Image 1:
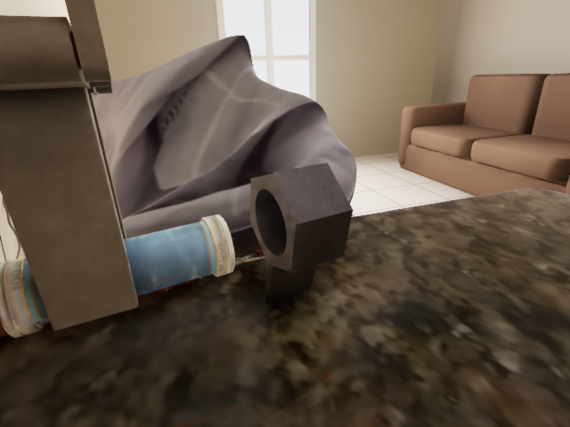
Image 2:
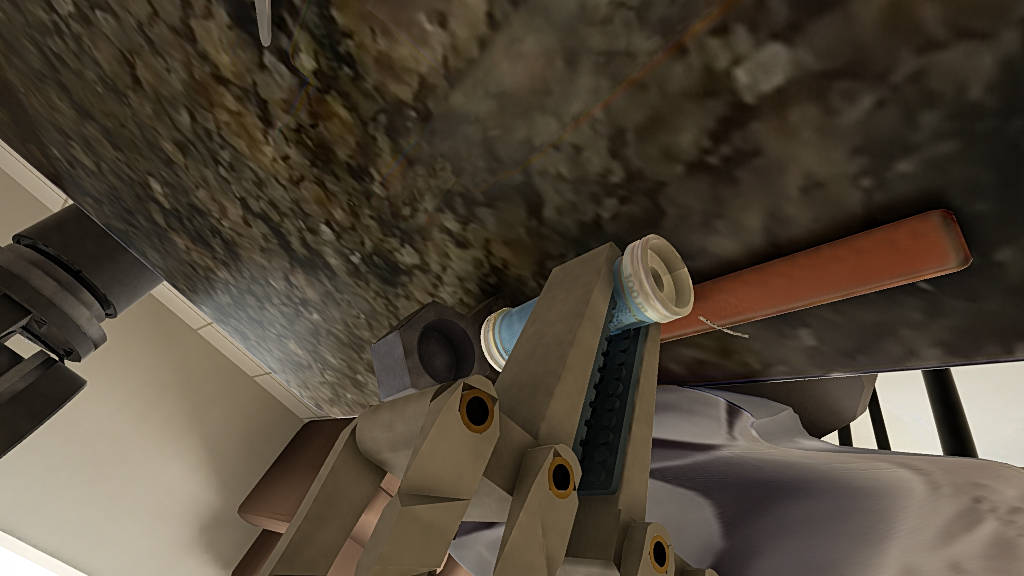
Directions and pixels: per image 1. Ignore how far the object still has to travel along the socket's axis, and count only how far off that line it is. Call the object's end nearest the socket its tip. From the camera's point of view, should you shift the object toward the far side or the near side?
The near side
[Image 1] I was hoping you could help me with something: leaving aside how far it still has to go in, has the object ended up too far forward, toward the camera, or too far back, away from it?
back
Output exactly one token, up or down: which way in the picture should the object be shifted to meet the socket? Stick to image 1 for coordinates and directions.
up
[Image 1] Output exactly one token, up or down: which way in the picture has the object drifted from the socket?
down
